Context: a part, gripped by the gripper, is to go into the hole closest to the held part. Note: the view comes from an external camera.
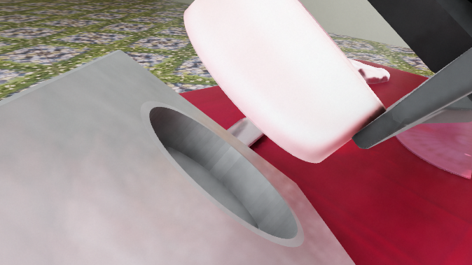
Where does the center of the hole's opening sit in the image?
(228, 167)

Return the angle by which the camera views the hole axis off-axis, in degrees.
76°

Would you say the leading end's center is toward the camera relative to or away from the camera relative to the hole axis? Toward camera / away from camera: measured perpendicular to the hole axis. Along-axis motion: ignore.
Toward

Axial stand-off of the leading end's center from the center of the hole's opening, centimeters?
2.08 cm

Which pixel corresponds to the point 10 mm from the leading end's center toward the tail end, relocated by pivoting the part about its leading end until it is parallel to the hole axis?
(289, 52)

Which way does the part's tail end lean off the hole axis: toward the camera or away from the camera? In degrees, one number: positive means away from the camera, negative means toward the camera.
-15

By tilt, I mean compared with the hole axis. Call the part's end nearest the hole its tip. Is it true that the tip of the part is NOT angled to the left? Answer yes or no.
no

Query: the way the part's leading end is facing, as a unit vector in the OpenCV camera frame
[-0.74, 0.62, 0.25]

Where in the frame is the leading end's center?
(260, 84)

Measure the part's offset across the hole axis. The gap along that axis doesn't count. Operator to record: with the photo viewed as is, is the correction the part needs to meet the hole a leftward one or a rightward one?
Rightward

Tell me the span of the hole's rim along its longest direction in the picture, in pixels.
192 px

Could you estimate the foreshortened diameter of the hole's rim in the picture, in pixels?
51 px

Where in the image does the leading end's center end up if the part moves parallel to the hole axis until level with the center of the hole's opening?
(201, 151)
